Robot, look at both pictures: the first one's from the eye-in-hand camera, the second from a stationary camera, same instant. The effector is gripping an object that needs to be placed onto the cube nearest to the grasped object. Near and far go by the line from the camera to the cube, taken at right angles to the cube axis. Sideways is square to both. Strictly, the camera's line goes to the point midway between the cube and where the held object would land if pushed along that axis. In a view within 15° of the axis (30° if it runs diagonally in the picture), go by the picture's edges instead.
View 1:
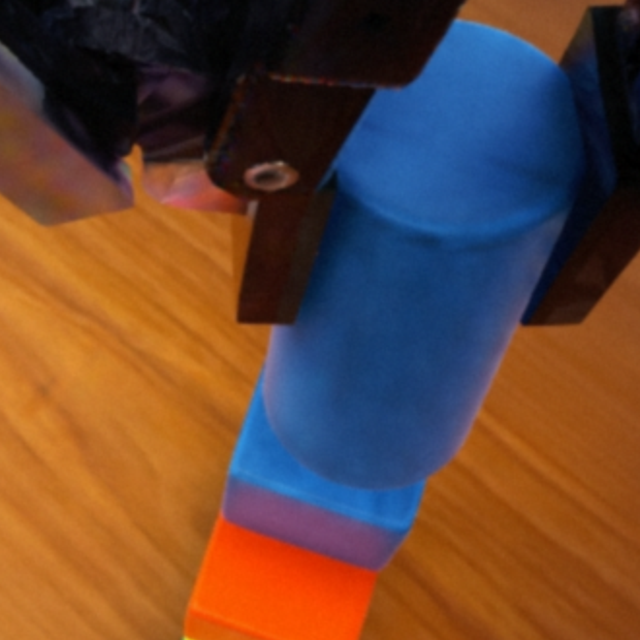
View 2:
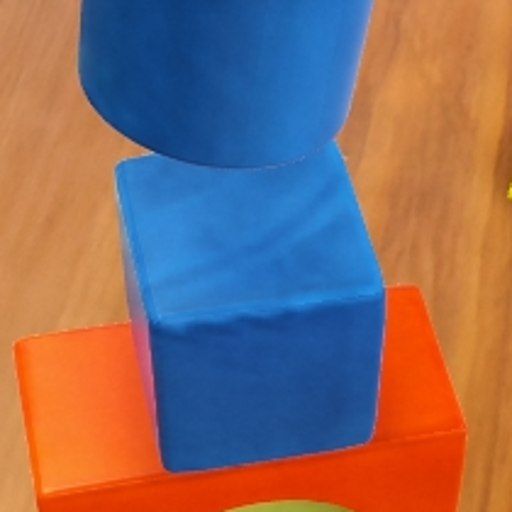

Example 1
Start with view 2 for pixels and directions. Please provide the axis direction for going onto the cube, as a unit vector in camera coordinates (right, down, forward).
[-0.05, 0.55, 0.84]

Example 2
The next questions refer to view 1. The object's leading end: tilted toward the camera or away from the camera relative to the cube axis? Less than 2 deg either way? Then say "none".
toward

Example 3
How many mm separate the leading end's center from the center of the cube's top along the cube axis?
22 mm

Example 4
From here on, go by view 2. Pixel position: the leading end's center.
(215, 87)

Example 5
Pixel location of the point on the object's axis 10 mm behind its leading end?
(225, 7)

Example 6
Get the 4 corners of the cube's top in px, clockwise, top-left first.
(109, 153), (335, 125), (391, 290), (147, 325)

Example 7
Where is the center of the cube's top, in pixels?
(246, 220)

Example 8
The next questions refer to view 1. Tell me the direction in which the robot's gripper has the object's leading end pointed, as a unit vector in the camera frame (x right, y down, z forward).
[0.02, 0.52, 0.85]

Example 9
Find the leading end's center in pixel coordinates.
(366, 395)

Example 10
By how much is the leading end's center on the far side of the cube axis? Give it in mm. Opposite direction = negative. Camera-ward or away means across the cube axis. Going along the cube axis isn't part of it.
-3

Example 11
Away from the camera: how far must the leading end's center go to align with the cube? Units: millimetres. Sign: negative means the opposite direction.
3

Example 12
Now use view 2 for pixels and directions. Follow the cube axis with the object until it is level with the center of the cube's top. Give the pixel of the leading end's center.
(221, 231)

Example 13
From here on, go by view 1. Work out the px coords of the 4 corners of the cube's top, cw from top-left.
(281, 308), (460, 365), (412, 536), (225, 473)

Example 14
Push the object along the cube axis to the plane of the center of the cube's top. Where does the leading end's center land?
(347, 440)

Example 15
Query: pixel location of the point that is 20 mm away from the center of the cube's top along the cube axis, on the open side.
(362, 375)

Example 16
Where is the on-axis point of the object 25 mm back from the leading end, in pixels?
(395, 302)

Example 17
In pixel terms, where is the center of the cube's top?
(344, 418)
